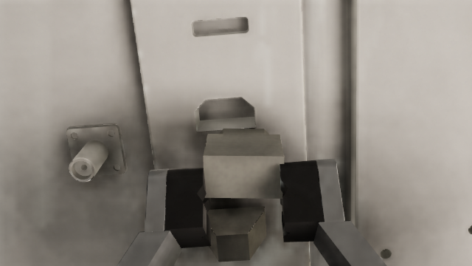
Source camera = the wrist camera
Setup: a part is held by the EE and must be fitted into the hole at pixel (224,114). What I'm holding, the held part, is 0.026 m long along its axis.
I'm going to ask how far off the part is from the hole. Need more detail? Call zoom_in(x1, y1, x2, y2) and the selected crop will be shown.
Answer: zoom_in(140, 70, 300, 230)
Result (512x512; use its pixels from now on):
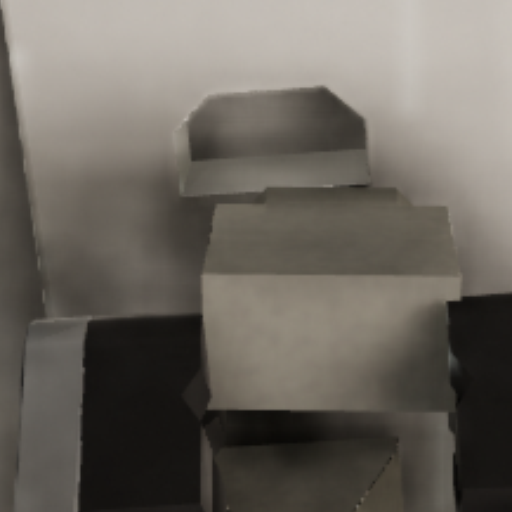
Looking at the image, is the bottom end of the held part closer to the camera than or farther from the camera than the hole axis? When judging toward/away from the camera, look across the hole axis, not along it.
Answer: farther
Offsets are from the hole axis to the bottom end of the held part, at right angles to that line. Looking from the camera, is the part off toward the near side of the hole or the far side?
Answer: Far side
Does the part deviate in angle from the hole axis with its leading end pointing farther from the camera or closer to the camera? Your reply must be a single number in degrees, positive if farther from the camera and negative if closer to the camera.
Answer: -1
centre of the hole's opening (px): [271, 141]
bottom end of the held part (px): [331, 226]
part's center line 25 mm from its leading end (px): [330, 337]
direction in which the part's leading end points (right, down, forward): [0.02, -0.35, 0.94]
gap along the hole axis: 2.8 mm
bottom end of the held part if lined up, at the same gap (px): [270, 150]
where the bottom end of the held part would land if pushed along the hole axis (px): [331, 216]
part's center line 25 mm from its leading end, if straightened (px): [331, 333]
